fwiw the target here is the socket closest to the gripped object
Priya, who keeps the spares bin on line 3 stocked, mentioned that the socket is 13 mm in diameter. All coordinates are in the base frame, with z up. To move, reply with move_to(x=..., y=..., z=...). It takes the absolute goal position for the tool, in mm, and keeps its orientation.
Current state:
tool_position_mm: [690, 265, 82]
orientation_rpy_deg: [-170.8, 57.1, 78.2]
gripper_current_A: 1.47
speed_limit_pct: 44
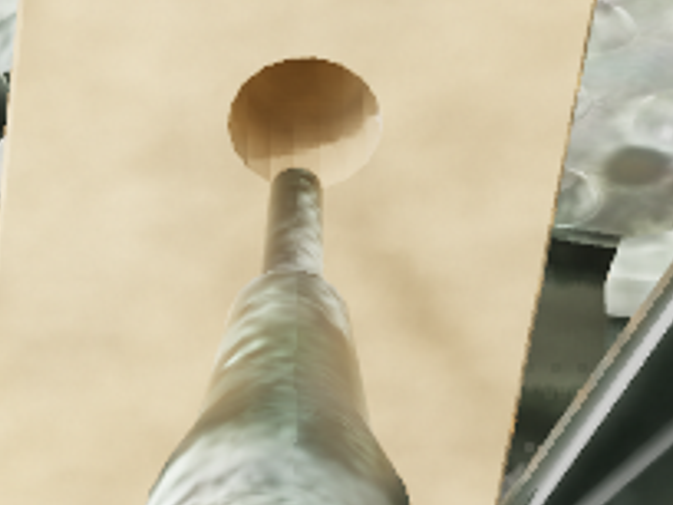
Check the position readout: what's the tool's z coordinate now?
82
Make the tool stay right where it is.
move_to(x=690, y=265, z=82)
